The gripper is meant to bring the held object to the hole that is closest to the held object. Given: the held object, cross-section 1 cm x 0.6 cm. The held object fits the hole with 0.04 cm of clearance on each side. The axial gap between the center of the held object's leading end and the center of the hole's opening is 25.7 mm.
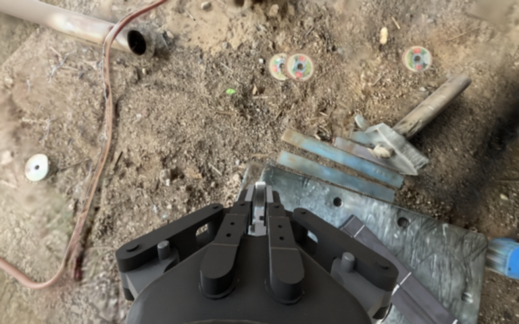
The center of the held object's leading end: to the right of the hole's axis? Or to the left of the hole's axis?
left
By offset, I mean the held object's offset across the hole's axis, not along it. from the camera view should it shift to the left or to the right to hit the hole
to the right
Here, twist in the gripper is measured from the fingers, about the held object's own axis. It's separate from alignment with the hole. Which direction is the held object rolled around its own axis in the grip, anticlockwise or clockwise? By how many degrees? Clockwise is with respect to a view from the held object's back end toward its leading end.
Unclear from this view: probably between 0 deg and 39 deg anticlockwise. I'd look again from closer, or from another side.
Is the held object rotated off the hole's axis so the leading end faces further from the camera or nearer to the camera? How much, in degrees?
0 deg
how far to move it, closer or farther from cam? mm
farther, 10.0 mm
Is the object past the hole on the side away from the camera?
No
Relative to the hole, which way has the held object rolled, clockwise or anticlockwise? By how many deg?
Hard to tell from this view: somewhere between 5 deg clockwise and 33 deg anticlockwise. I'd look again from closer, or from another side.
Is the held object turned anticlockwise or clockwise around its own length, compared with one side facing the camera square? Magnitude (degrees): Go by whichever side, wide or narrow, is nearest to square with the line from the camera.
Hard to tell from this view: somewhere between 15 deg clockwise and 23 deg anticlockwise. I'd look again from closer, or from another side.
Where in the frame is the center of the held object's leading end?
[259, 205]
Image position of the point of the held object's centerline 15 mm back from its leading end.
[260, 193]
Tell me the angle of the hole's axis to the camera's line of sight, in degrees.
47
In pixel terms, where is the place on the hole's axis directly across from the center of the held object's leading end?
[265, 200]
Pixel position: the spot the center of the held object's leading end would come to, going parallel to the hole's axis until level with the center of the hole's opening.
[258, 224]
